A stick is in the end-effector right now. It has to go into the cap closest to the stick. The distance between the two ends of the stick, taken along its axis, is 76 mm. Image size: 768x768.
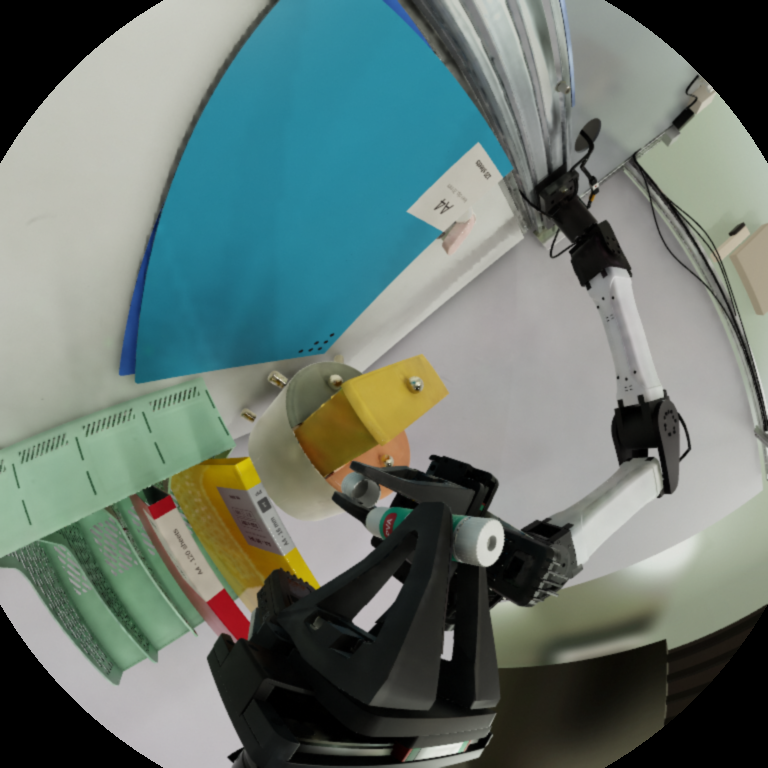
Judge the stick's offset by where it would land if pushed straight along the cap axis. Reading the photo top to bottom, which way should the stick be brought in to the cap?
Toward the top
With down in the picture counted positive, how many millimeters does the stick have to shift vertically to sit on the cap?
-10 mm
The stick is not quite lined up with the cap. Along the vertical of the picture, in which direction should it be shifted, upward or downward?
Upward
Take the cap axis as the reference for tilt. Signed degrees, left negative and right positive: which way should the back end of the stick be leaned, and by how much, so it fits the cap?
-11°
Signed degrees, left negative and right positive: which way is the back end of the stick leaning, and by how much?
+11°
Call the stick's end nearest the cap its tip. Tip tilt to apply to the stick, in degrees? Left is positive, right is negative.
-11°
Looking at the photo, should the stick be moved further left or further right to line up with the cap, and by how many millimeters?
Further right, 1 mm
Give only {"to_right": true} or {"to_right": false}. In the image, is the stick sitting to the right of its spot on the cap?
{"to_right": false}
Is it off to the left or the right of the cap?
left
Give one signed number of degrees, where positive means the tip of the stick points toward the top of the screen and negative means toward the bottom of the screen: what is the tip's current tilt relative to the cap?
-10
